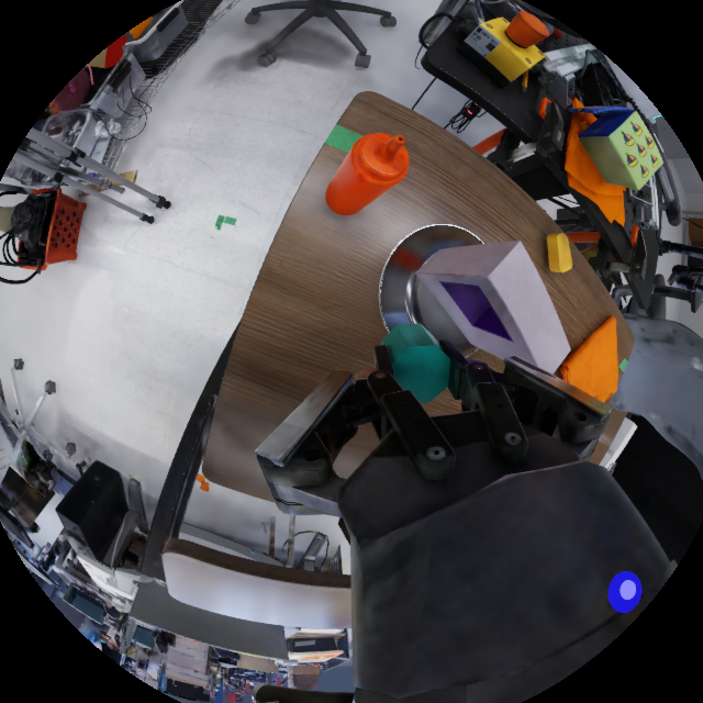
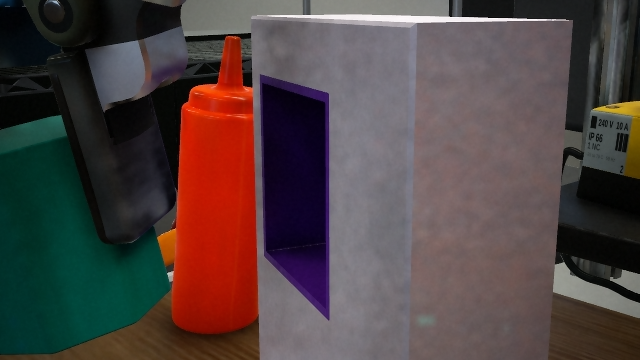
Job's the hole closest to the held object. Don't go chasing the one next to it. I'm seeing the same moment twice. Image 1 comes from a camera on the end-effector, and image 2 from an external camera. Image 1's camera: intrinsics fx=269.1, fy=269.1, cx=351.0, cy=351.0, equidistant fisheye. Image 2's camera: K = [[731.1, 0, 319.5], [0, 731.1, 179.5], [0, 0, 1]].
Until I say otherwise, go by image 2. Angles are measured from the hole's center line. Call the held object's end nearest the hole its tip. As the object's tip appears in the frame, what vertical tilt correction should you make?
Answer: Tip tilted down
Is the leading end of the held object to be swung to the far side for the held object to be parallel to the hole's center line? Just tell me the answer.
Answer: no
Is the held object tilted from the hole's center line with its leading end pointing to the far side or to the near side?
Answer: far side
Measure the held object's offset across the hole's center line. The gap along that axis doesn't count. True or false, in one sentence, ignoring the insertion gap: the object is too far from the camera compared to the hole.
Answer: True, it is too far from the camera.
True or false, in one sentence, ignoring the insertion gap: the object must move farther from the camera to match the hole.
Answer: False, it must not move farther from the camera.
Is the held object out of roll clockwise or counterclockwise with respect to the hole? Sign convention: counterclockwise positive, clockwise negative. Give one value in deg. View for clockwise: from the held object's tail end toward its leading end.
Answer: 2.2
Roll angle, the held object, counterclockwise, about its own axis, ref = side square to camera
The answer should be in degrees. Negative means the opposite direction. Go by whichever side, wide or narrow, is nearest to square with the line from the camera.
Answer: -14.2
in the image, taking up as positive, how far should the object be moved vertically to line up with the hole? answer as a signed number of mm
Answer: -1.1 mm
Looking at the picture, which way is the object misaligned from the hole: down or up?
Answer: Up
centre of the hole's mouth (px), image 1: [475, 309]
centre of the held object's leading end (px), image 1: [435, 340]
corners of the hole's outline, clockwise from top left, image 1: [441, 283], [478, 288], [510, 339], [472, 325]
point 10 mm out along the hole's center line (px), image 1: [465, 319]
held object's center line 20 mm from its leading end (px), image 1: [412, 362]
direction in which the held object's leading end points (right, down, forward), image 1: [0.66, -0.69, -0.30]
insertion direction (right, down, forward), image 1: [0.71, -0.70, -0.10]
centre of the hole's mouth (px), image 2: [291, 187]
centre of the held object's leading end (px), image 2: [140, 197]
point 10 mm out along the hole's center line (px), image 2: [250, 191]
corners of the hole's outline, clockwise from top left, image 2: [262, 82], [325, 102], [326, 309], [266, 251]
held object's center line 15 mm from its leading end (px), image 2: [72, 219]
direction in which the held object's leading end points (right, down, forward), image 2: [0.87, -0.30, 0.40]
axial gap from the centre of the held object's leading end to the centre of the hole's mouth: 33.9 mm
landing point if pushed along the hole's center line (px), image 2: [284, 183]
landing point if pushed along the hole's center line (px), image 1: [470, 303]
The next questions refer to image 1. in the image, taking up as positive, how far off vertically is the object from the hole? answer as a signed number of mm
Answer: +4.5 mm
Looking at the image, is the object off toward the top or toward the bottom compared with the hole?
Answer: It's off toward the top of the image.
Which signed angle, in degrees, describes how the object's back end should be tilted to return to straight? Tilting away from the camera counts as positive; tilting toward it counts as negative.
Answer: -12.2°
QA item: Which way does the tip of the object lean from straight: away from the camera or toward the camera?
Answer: The tip leans 12.2° toward the camera.
